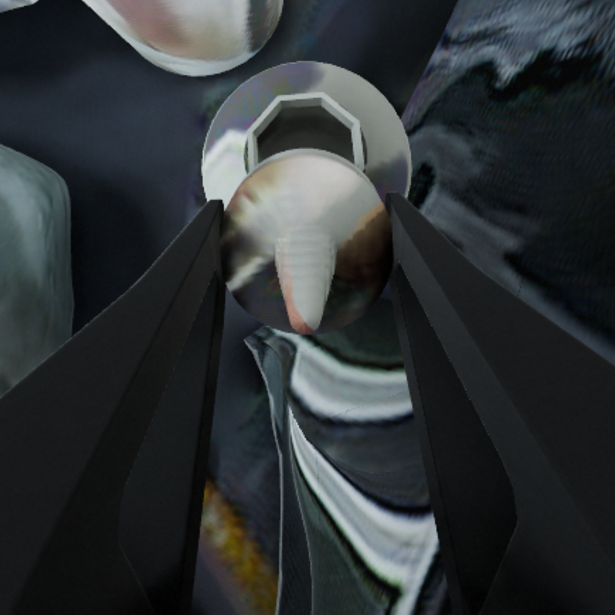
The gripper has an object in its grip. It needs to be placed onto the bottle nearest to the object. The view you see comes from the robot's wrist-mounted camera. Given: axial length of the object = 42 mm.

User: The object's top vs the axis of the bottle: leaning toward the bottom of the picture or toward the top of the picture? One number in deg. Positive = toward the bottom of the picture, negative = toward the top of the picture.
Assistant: 17

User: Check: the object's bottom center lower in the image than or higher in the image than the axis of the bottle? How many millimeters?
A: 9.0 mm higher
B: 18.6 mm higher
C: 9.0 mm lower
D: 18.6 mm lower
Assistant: D

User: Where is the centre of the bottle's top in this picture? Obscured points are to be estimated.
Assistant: (305, 149)

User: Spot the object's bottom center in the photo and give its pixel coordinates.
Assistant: (305, 226)

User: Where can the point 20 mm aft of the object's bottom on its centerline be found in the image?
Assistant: (305, 261)

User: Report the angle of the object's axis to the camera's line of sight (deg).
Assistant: 19°

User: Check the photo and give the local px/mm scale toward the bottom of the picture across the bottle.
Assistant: 3.9

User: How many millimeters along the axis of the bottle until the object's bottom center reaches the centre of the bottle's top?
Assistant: Can't tell exactly when looking along the axis: probably 0 to 12 mm. A side view would settle it.

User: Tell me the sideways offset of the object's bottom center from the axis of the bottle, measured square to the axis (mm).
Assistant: 18.6 mm
